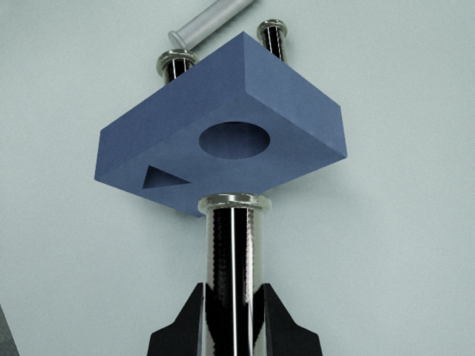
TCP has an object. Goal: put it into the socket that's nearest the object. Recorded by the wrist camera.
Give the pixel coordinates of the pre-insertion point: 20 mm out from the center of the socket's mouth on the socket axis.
[235, 189]
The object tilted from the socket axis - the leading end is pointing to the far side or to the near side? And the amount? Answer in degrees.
12° to the near side
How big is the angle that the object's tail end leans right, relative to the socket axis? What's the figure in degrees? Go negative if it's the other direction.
-1
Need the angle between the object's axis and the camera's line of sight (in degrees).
78
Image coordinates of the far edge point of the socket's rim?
[234, 159]
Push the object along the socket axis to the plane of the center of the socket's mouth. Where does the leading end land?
[233, 139]
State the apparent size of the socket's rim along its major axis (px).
71
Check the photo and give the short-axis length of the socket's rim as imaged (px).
38
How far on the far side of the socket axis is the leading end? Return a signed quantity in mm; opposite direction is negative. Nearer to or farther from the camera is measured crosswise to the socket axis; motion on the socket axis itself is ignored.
-2
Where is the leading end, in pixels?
[234, 200]
